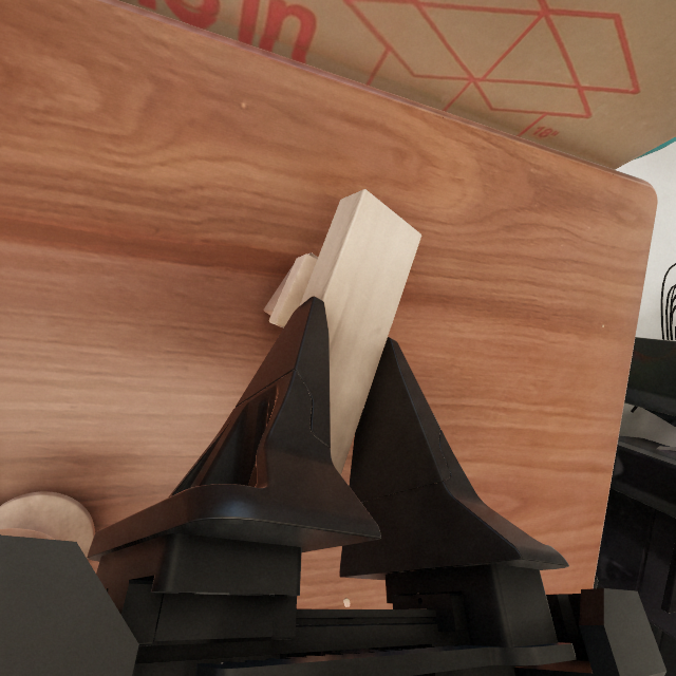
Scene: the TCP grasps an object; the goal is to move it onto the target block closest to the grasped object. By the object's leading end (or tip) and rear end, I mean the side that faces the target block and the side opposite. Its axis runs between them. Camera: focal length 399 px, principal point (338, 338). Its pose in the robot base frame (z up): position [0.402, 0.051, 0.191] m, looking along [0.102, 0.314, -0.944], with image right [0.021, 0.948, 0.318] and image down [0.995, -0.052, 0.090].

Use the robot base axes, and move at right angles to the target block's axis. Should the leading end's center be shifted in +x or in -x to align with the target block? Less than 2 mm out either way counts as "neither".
-x

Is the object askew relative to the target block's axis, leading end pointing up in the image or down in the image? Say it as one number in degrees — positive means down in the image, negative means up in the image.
4

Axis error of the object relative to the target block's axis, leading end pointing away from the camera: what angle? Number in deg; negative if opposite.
-15

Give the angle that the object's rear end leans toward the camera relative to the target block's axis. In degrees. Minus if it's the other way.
-15

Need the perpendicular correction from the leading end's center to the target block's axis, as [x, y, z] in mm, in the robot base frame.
[-9.5, 2.5, 0.0]

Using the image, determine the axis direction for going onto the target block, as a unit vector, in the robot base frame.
[0.00, 0.00, -1.00]

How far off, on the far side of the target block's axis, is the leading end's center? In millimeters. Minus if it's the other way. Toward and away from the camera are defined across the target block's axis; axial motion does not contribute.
-0.8

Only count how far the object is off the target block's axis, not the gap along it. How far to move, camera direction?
0.8 mm away from the camera.
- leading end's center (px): (328, 332)
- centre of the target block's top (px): (325, 304)
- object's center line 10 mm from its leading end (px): (345, 333)
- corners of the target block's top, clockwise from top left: (306, 251), (373, 287), (342, 355), (273, 323)
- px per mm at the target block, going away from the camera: 2.5
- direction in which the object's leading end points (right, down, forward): [-0.57, -0.05, 0.82]
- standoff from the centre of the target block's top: 11.4 mm
